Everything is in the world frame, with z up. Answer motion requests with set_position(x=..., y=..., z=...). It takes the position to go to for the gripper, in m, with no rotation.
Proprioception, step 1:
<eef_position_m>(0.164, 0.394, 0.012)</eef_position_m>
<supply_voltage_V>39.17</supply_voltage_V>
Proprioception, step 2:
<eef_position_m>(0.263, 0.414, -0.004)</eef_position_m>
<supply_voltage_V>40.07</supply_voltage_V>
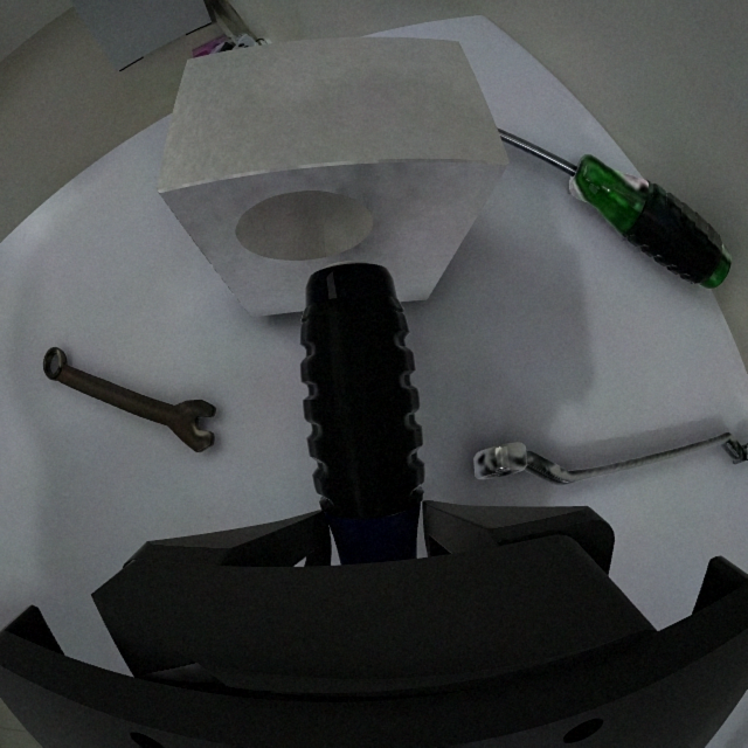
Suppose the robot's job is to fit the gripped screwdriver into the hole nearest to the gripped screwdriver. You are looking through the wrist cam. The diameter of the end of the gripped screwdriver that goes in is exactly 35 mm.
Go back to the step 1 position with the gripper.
set_position(x=0.164, y=0.394, z=0.012)
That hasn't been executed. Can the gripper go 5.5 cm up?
set_position(x=0.263, y=0.414, z=0.051)
